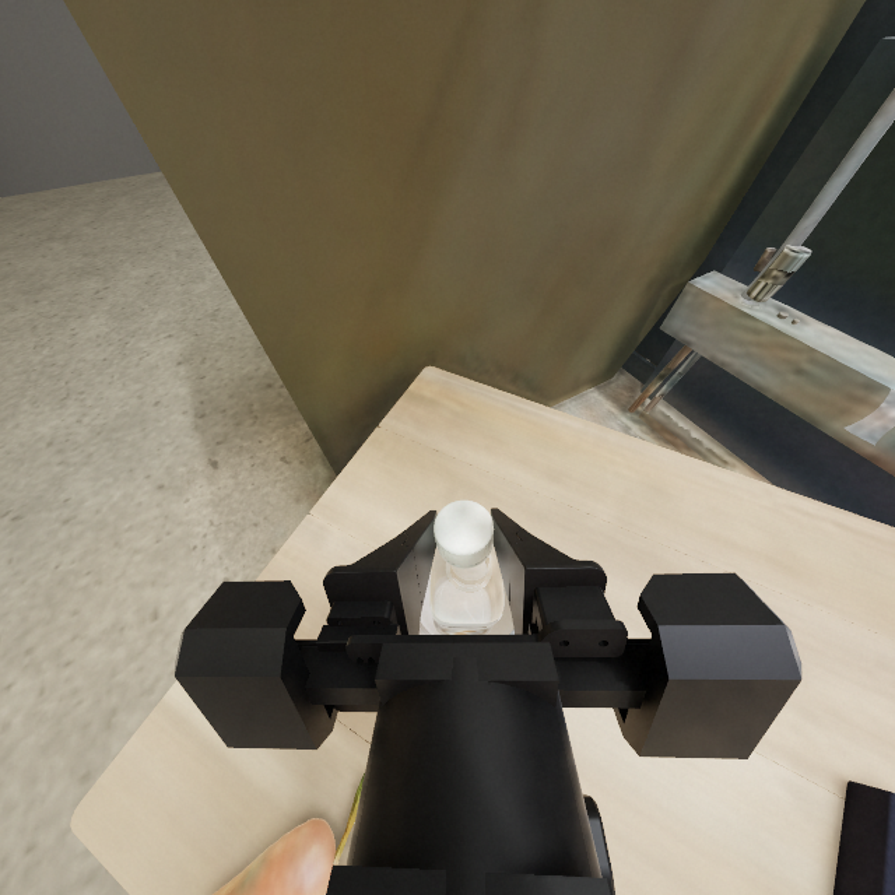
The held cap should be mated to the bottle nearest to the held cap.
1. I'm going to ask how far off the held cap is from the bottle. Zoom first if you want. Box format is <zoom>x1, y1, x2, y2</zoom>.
<zoom>400, 480, 540, 620</zoom>
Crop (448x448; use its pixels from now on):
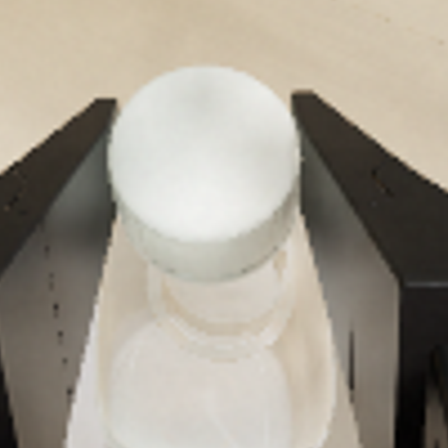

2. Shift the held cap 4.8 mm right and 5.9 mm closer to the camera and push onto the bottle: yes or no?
No. Tilt the held cap's upper end 5.5 deg right and 4.5 deg closer to the camera, pivoting on its bottom. Then make that move, and guide it straight on.

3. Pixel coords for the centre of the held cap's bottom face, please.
(208, 195)

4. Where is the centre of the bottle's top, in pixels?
(225, 253)

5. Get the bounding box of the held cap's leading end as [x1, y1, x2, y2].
[118, 114, 298, 286]

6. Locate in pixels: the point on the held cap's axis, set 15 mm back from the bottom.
(204, 157)

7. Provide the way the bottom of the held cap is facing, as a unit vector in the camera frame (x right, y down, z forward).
[0.08, 0.64, 0.76]

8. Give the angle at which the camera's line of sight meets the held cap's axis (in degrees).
24.0 deg

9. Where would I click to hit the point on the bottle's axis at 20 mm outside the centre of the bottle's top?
(232, 220)

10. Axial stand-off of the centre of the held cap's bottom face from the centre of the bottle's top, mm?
Unclear at this size: probably 6 to 27 mm. A closer look would settle it.

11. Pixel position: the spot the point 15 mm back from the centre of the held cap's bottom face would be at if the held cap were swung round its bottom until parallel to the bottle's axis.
(211, 165)

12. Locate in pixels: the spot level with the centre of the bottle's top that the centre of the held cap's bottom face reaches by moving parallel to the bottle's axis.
(205, 217)

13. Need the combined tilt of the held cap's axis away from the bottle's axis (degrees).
7.2 deg
